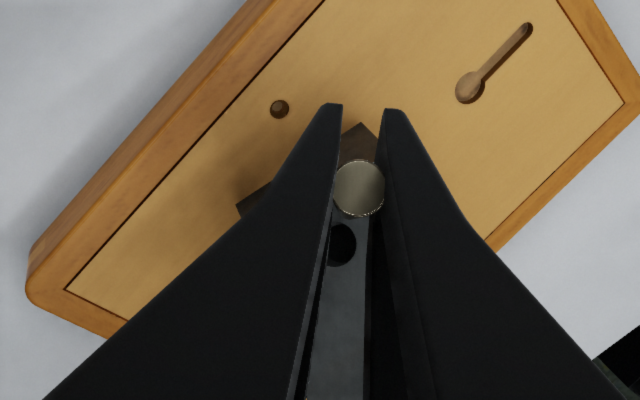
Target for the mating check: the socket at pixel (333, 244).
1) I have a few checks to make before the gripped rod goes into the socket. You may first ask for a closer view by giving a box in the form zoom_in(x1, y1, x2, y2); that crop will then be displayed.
zoom_in(270, 130, 440, 300)
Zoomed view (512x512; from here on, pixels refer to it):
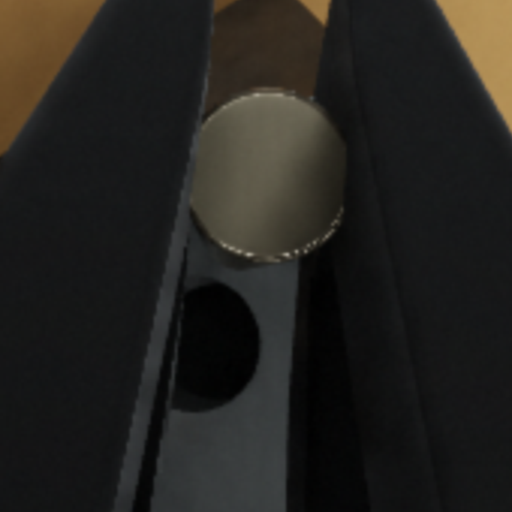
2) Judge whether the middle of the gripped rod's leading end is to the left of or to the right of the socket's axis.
right
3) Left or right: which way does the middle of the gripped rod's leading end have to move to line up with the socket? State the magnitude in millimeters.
left, 3 mm
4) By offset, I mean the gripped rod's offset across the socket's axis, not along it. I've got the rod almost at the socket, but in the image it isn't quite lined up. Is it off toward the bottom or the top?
top
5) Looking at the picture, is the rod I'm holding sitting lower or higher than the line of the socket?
higher
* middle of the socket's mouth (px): (192, 343)
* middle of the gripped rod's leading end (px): (239, 231)
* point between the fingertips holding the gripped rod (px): (268, 13)
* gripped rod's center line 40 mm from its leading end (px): (267, 174)
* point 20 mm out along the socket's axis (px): (164, 346)
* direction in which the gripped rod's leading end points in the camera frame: [0.02, 0.07, 1.00]
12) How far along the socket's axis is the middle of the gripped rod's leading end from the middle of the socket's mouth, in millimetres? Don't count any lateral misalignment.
Unclear when looking along the axis: about 0 to 14 mm. A side view would settle it.
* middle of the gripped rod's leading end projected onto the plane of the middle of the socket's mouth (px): (242, 234)
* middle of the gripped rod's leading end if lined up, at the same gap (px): (188, 344)
